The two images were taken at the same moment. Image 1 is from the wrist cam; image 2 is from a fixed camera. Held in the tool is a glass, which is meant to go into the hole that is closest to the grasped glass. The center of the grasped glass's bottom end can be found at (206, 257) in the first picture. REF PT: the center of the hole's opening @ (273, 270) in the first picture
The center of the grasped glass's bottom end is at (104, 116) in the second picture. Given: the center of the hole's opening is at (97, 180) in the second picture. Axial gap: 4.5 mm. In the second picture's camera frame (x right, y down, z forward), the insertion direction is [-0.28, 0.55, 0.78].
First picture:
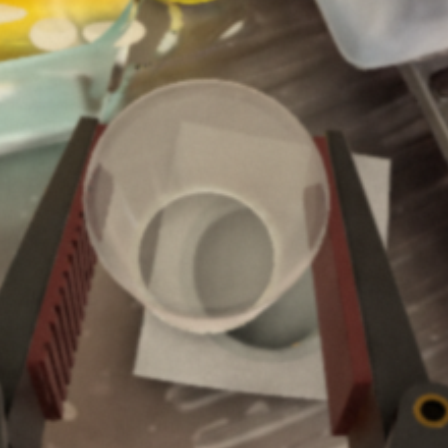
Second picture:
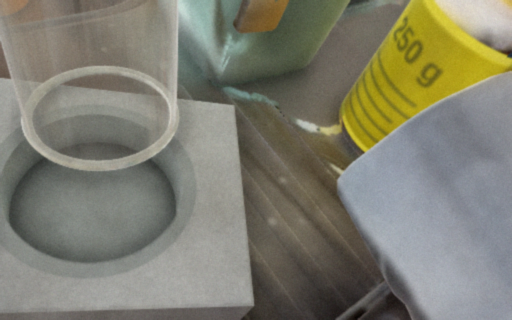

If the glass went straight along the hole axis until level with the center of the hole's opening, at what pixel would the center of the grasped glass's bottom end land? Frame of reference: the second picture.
(104, 123)
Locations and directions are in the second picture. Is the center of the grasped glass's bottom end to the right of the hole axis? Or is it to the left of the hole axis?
right
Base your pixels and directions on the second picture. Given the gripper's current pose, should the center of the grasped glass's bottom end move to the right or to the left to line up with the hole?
left
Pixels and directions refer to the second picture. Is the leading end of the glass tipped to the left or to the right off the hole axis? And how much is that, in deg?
5° right
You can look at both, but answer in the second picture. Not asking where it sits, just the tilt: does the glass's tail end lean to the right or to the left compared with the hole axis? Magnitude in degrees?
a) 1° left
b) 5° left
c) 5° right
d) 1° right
b
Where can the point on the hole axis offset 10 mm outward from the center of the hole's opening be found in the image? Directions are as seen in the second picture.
(97, 166)
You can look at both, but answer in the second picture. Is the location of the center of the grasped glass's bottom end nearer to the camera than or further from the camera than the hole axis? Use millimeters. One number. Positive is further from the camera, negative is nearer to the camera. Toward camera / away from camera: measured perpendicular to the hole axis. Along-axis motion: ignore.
28
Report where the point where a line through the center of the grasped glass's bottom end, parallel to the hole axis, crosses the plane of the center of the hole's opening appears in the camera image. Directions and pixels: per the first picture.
(205, 259)
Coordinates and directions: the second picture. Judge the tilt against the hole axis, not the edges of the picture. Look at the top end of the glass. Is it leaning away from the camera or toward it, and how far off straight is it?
Away from the camera, 8 degrees
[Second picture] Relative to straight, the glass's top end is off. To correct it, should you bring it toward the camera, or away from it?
toward
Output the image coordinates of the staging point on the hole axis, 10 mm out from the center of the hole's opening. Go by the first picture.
(279, 266)
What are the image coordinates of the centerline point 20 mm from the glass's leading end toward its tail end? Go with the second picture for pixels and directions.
(99, 77)
